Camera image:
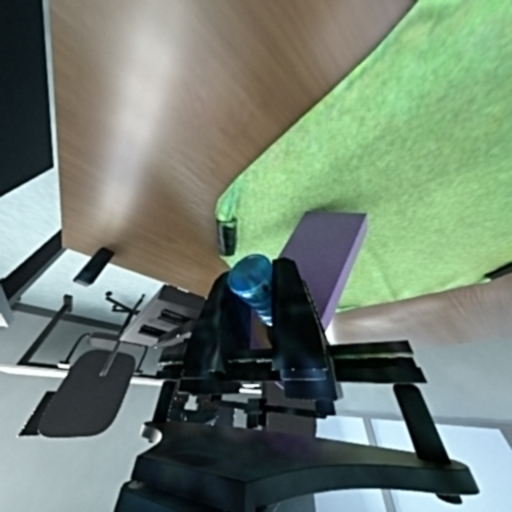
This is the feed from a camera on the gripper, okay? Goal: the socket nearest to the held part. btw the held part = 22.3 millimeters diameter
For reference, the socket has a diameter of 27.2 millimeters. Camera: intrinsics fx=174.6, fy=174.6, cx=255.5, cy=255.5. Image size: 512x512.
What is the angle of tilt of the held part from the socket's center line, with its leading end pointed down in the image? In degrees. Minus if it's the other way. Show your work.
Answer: Leading end at (275, 306)
30 mm back along its center line: (253, 277)
If it were straight, that would be at (252, 281)
The difference has a component of 3.7 px up in the image
At about 1.76 px/mm, that's 3.7 / 1.76 = 2.1 mm
Its tail end leans asin(2.1 / 30) = 4° that way, so its leading end points down in the image
Answer: 4
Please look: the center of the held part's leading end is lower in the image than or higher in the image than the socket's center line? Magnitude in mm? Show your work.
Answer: Leading end at (275, 306), socket at (279, 323)
Gap along the axis ≈ 10.4 mm
Pushed straight in, it lands at (280, 312)
Its miss has a component of 9.8 px up in the image
Scale that way ≈ 1.6 px/mm
Offset = 9.8 / 1.6 = 6.1 mm
Answer: Higher, 6.1 mm
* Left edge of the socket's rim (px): (258, 326)
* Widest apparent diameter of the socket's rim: 46 px
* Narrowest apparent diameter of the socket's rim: 42 px
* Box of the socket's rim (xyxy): [258, 302, 301, 347]
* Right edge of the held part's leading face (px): (293, 302)
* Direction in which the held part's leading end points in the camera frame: [0.42, 0.65, 0.63]
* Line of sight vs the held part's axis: 34 deg
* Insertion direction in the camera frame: [0.43, 0.59, 0.68]
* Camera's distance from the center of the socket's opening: 11.5 cm
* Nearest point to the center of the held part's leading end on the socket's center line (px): (272, 317)
